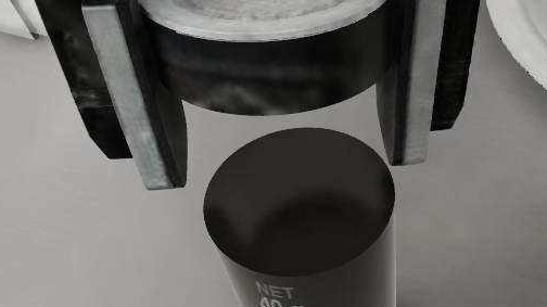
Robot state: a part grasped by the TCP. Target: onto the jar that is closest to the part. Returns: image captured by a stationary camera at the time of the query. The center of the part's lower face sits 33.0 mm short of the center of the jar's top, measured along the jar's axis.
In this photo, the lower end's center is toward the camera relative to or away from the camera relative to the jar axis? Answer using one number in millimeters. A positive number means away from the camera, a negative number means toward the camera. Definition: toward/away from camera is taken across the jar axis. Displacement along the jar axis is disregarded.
+5.0
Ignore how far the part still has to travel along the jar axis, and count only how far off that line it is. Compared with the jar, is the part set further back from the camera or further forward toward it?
Further back
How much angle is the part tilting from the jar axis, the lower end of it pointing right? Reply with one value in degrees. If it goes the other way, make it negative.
-4
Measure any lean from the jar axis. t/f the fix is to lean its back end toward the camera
true
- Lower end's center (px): [277, 50]
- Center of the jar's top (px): [299, 195]
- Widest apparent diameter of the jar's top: 192 px
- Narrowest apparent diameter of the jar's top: 147 px
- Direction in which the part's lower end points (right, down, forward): [0.01, 0.72, 0.70]
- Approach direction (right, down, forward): [0.03, 0.58, 0.81]
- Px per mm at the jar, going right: 4.8
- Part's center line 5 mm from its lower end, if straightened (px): [272, 25]
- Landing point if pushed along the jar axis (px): [302, 176]
